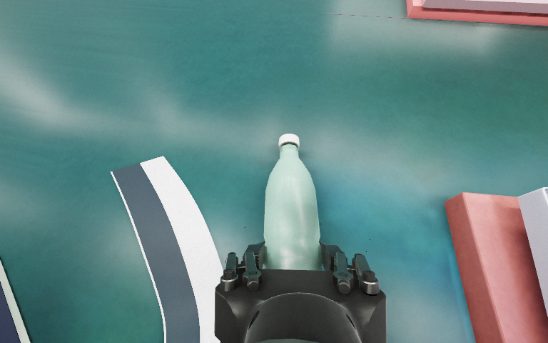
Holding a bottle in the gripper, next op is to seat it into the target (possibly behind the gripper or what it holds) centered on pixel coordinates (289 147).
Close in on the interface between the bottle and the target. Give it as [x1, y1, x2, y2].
[240, 90, 370, 220]
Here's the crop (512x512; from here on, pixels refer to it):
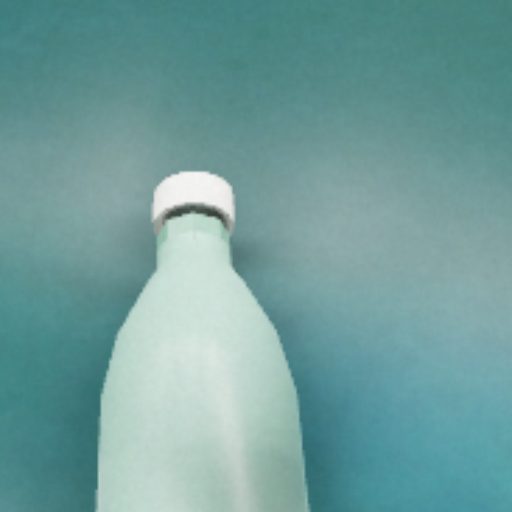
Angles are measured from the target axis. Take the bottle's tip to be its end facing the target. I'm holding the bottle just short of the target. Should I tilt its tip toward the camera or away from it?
Toward the camera.
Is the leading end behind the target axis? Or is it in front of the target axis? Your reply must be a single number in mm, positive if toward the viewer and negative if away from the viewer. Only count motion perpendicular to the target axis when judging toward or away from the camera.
15.5
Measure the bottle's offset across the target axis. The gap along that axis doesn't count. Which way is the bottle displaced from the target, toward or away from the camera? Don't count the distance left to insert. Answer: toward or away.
toward
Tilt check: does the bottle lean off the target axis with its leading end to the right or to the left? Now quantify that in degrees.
1.4° left
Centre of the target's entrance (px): (193, 227)
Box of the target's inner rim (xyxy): [158, 205, 228, 247]
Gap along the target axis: 14.8 mm
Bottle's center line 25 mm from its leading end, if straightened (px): (193, 297)
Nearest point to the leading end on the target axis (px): (193, 260)
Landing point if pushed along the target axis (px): (193, 201)
